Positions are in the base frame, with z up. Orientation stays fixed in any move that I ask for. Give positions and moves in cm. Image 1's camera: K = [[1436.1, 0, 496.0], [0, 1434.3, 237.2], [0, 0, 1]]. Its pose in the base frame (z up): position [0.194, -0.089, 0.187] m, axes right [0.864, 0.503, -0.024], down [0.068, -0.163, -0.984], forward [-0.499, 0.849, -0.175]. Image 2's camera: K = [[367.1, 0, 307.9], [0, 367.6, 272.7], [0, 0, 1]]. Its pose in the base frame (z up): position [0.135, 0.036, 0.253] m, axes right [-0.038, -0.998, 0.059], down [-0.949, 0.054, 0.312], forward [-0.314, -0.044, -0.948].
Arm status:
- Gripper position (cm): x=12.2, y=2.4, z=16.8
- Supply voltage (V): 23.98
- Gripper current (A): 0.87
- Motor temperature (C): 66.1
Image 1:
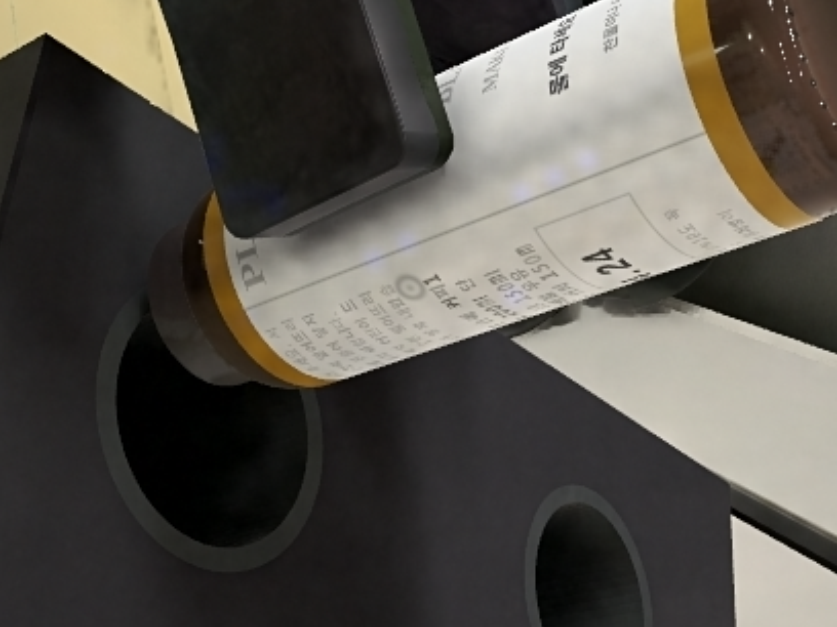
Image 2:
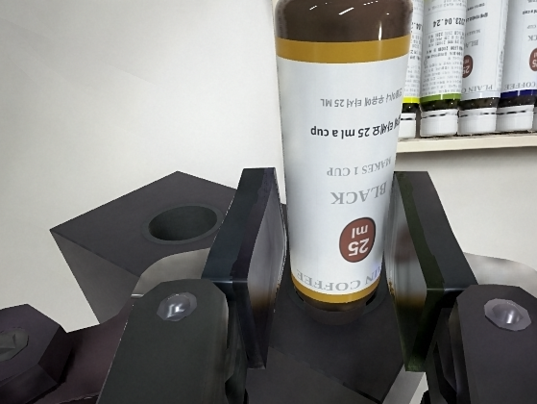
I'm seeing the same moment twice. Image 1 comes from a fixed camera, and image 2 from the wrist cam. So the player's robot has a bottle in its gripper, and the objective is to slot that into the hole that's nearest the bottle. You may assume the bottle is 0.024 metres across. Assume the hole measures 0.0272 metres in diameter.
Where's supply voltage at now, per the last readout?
23.98 V
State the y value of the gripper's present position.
2.4 cm
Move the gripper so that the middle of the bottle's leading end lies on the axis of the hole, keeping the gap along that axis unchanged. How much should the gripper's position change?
x=0.4, y=-0.2, z=-1.1
